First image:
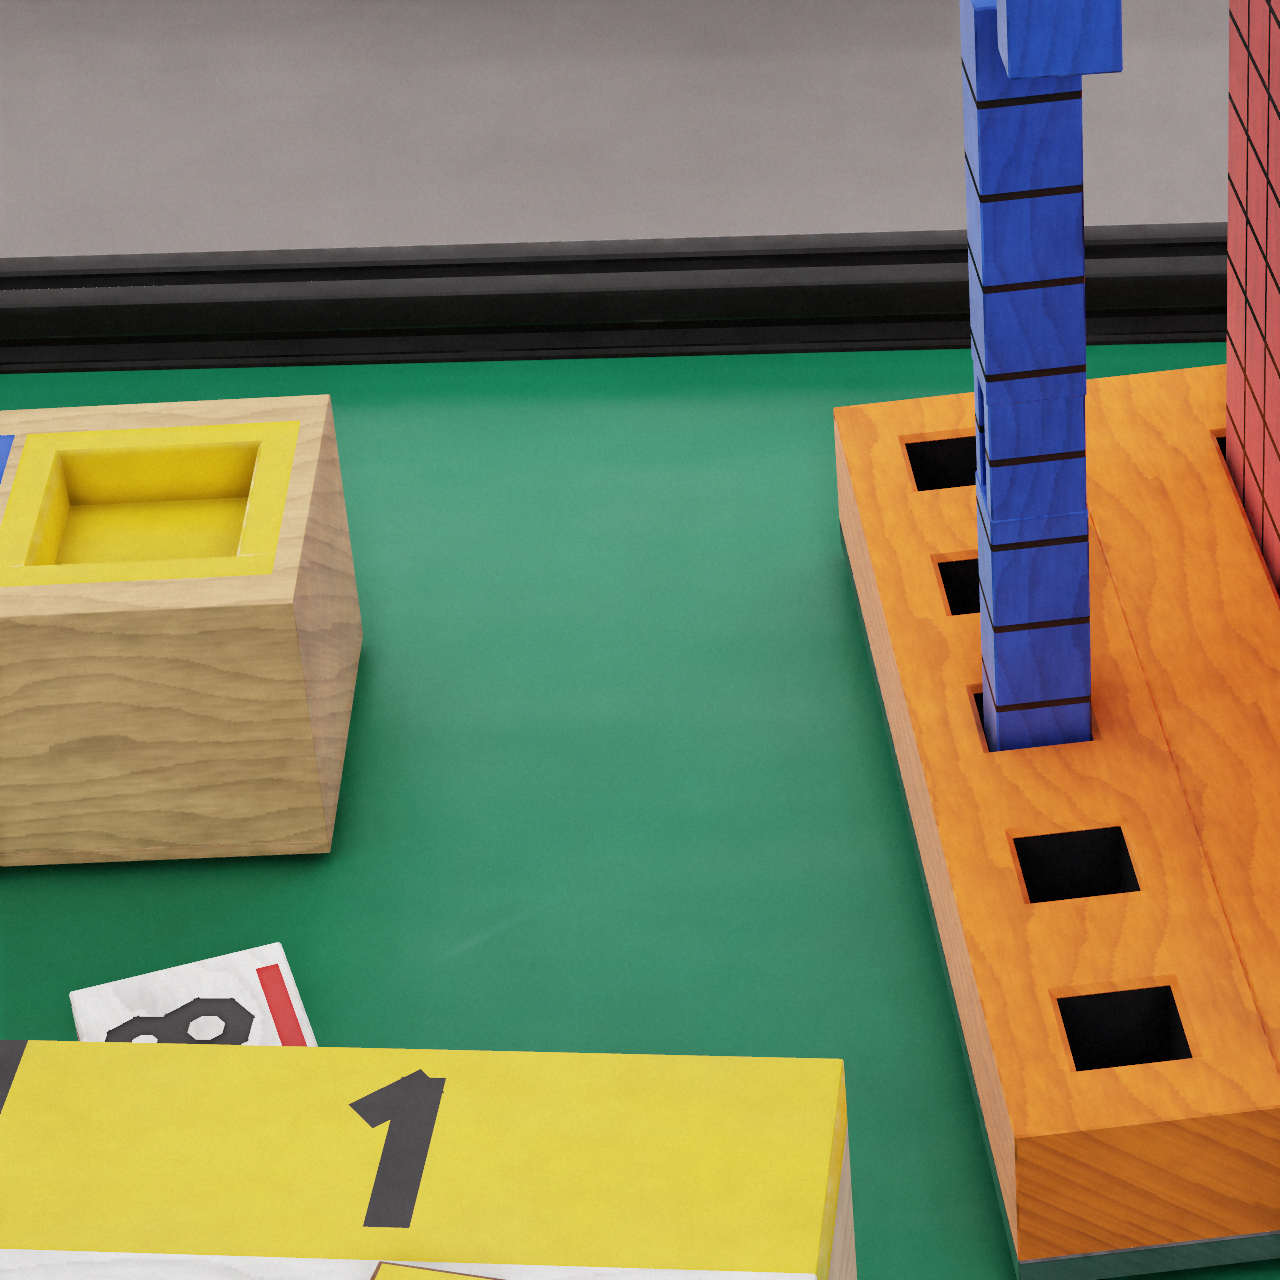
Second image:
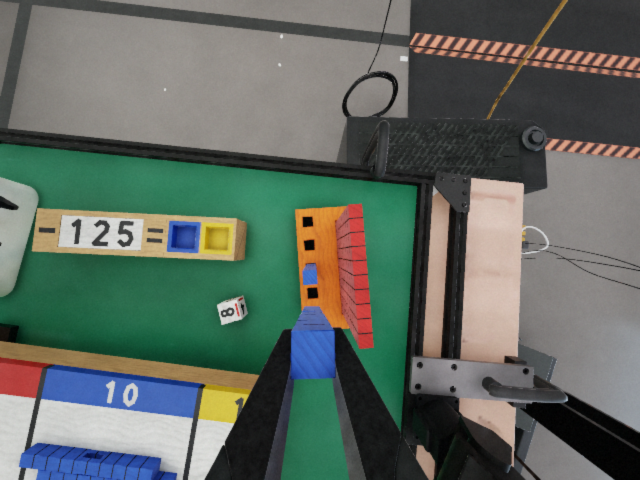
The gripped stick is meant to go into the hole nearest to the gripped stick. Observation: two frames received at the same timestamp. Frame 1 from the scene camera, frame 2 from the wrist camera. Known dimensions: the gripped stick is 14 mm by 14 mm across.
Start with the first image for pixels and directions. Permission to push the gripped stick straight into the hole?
No. Swing the gripped stick's rear end 10.4° to the near side, pivoting on its leading end. Turn it 3.7° counterclockwise, as seen from its rear end. Move the gripped stick 2.8 mm to the near side. Then guide it straight in.

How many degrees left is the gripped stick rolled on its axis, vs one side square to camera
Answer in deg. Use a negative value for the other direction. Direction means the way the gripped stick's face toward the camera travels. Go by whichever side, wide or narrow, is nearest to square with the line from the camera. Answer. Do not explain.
-5.8
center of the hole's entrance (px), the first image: (1076, 859)
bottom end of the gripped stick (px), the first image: (1059, 60)
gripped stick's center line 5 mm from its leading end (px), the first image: (1058, 21)
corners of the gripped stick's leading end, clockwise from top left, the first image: (997, 49), (1109, 41), (1123, 72), (1008, 80)
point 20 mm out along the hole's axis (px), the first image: (1074, 744)
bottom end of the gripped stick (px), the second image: (311, 314)
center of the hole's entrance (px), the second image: (312, 293)
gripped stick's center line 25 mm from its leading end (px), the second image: (311, 316)
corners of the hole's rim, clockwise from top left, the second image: (306, 288), (317, 287), (318, 298), (307, 299)
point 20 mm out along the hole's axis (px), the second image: (312, 295)
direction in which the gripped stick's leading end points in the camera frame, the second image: [-0.04, 0.24, 0.97]
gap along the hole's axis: 122.8 mm
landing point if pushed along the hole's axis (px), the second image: (312, 291)
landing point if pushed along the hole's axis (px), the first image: (1074, 847)
